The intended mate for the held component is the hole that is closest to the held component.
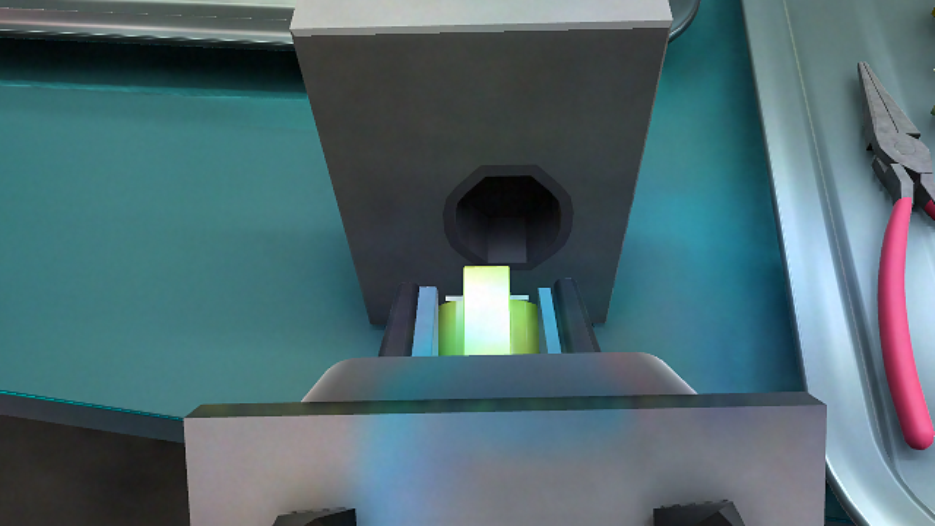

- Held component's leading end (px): (487, 292)
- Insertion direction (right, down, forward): [0.01, -0.81, 0.59]
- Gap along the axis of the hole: 22.2 mm

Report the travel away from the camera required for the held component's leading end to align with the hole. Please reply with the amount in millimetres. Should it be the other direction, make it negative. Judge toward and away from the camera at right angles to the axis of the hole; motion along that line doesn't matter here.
6.3

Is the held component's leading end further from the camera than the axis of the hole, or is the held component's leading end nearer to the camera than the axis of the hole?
Nearer
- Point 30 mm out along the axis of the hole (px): (510, 345)

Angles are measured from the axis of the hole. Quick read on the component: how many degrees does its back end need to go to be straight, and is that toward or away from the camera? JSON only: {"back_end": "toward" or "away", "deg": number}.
{"back_end": "toward", "deg": 12}

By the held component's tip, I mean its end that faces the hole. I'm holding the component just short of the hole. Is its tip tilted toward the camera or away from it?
Toward the camera.
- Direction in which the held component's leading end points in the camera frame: [0.00, -0.91, 0.42]
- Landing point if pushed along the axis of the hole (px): (486, 203)
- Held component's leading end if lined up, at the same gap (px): (510, 310)
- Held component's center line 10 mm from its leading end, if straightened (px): (487, 338)
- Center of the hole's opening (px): (507, 222)

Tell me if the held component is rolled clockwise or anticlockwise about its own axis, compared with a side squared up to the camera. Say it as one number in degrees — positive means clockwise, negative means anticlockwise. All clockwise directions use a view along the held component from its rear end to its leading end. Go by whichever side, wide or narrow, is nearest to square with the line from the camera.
0
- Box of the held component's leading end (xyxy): [463, 264, 509, 316]
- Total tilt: 12 deg
